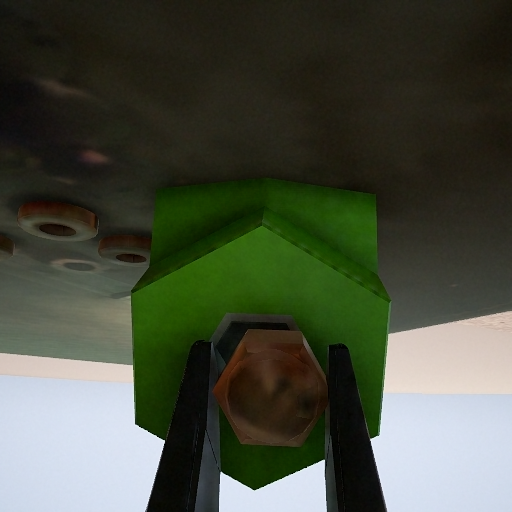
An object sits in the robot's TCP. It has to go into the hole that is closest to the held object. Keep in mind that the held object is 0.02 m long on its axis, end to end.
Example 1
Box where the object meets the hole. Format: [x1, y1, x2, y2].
[200, 242, 470, 512]
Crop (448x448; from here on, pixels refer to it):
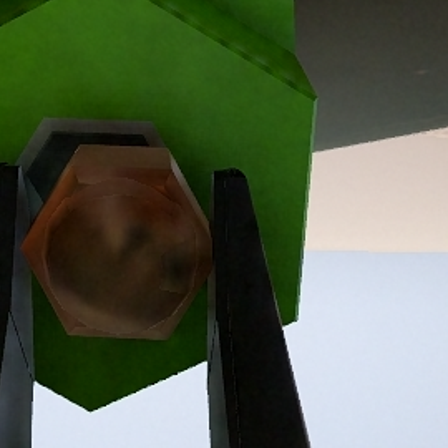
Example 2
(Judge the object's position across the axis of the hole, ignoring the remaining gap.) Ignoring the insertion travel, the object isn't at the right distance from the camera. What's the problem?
It's too close to the camera.
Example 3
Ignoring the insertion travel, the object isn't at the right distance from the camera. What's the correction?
Move it farther from the camera.
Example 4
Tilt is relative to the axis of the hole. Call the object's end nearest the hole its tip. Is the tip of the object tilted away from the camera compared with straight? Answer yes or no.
yes
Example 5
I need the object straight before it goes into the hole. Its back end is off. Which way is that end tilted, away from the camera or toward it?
Toward the camera.
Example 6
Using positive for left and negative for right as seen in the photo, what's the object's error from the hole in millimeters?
-3 mm
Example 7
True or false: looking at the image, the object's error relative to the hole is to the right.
True
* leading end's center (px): [122, 219]
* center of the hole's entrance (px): [96, 206]
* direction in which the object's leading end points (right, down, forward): [0.04, -0.04, 1.00]
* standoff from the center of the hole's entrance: 8 mm
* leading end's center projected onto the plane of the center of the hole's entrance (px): [123, 187]
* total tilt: 13 deg
